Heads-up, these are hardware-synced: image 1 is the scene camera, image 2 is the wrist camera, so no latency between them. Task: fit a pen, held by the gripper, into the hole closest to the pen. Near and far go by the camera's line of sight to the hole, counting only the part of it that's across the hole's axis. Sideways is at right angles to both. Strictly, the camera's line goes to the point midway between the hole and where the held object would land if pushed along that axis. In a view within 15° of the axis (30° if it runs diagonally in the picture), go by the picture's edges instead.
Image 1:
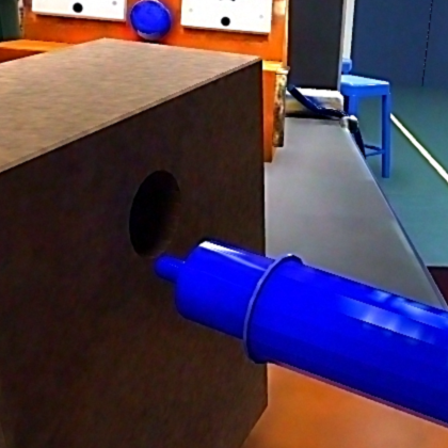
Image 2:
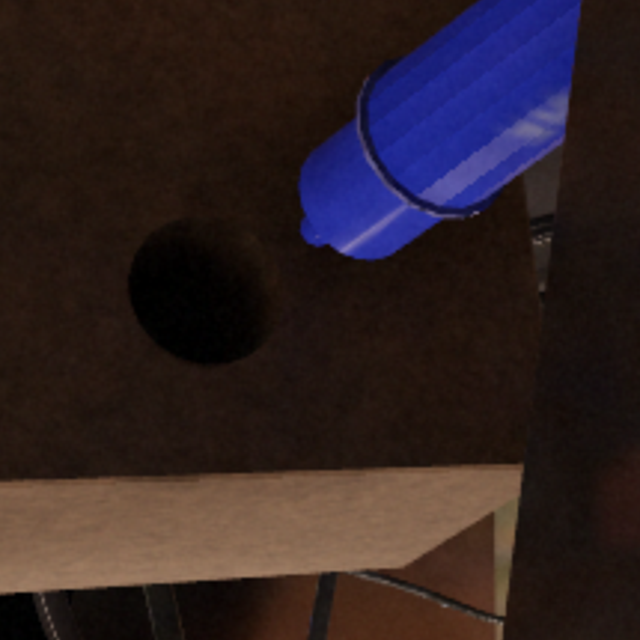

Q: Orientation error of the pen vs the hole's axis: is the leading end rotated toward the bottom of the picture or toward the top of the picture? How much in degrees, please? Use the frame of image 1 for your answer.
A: 6 deg up
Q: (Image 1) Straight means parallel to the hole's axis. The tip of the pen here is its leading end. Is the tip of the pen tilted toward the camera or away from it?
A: away
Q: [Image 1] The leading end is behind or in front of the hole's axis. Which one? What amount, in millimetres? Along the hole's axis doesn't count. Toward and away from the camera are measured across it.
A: 4.9 mm in front
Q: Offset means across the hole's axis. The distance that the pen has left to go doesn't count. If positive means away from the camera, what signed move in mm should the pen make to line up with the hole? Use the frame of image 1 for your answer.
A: +4.9 mm
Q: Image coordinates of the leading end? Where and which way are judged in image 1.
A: (157, 264)
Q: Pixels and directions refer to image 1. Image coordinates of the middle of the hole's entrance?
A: (156, 214)
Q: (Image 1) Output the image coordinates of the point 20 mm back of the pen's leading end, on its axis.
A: (274, 304)
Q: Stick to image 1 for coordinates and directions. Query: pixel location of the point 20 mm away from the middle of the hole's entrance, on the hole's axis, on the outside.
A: (275, 237)
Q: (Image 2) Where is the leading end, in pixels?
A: (309, 234)
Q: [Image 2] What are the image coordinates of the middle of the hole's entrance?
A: (207, 289)
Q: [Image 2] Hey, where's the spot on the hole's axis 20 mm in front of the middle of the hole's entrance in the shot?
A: (296, 203)
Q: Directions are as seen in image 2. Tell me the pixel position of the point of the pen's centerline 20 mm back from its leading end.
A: (432, 143)
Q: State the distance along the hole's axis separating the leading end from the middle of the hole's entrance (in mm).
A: 4.8
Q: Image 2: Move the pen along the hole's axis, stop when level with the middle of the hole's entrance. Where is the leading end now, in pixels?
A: (289, 253)
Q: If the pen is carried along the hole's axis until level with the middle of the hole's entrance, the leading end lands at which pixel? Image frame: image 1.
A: (128, 258)
